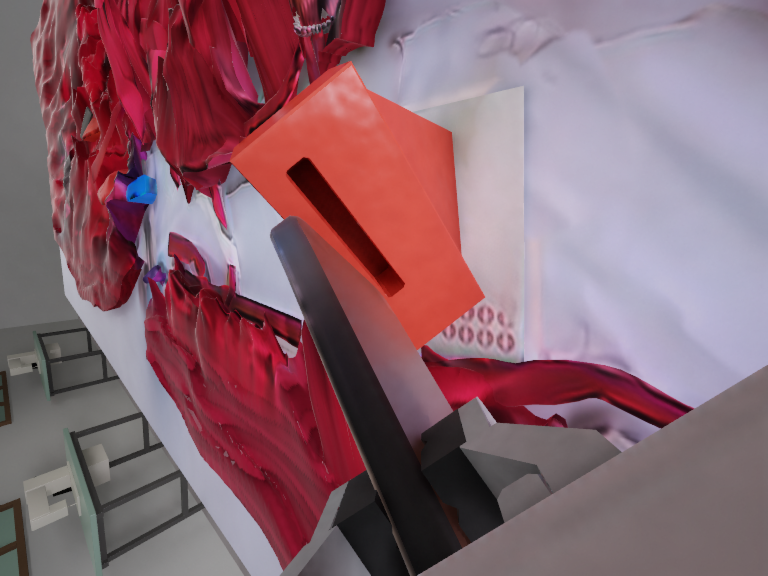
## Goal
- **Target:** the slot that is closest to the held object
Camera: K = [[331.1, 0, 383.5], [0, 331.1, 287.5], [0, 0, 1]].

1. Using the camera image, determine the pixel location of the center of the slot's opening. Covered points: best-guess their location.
(353, 237)
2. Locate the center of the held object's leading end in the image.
(335, 264)
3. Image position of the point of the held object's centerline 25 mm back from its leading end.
(361, 311)
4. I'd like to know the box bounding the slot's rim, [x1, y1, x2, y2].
[283, 154, 406, 299]
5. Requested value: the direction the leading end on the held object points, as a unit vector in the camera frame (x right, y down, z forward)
[-0.46, -0.73, 0.51]
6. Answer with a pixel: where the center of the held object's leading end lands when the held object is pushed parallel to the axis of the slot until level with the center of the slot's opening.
(326, 248)
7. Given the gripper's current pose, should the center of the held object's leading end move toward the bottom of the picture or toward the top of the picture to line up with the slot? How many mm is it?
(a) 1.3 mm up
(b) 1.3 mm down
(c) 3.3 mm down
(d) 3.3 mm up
d
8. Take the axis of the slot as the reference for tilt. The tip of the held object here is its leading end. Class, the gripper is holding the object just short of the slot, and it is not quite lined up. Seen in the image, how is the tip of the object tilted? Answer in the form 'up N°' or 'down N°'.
up 22°
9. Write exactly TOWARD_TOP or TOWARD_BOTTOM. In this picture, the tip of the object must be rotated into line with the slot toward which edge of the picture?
TOWARD_BOTTOM
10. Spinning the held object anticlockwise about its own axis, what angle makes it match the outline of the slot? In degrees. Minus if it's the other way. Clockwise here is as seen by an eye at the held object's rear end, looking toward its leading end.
-1
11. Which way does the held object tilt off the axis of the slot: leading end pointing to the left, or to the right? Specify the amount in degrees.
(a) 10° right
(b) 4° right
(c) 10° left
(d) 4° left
c
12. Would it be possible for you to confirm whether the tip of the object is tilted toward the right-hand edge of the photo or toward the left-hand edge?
It is tilted toward the left-hand edge.
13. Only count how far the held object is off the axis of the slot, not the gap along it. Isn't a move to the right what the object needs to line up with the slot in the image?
Yes
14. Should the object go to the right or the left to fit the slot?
It should go to the right.
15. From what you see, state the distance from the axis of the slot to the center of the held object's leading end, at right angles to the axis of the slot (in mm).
13.3
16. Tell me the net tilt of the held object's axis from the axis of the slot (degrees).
24
